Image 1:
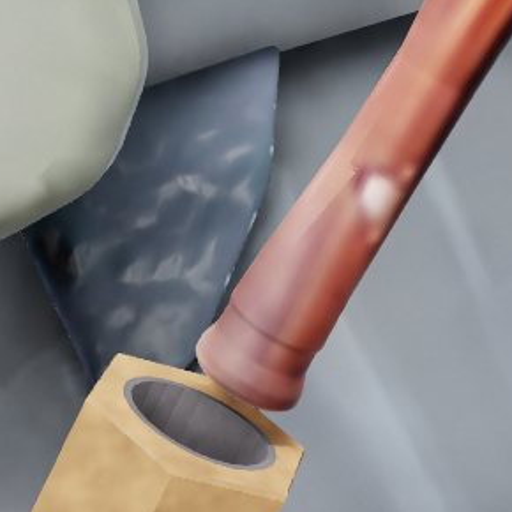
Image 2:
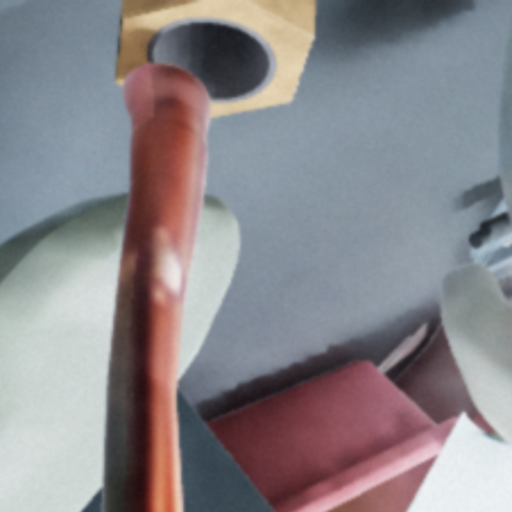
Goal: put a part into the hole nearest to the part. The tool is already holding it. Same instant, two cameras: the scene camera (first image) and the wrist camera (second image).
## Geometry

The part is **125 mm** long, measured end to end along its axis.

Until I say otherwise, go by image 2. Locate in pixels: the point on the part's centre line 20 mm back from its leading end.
(160, 239)
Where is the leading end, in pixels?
(166, 88)
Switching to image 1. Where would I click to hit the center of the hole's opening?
(199, 422)
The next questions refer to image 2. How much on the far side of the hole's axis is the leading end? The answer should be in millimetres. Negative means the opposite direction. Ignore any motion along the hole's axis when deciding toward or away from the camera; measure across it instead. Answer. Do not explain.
0
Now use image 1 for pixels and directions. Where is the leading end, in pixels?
(240, 385)
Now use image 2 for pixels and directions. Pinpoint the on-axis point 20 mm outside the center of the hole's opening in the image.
(200, 219)
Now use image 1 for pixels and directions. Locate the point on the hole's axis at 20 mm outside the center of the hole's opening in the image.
(286, 251)
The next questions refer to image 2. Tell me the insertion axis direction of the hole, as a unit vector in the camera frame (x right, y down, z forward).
[0.08, -0.95, 0.29]
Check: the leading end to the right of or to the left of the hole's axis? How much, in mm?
5 mm left
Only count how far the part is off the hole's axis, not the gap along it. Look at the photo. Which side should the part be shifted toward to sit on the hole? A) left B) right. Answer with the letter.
B
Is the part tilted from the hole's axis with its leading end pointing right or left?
left
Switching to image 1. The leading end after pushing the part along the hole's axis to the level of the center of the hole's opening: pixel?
(225, 415)
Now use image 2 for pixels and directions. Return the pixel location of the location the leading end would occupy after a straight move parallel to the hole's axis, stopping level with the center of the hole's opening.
(168, 61)
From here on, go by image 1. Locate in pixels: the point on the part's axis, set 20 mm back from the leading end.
(336, 225)
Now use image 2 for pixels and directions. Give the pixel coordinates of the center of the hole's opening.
(210, 62)
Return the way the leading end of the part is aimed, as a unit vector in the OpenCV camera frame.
[0.05, -0.93, 0.37]
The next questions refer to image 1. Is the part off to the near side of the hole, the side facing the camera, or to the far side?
far
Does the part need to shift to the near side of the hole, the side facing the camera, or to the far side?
near
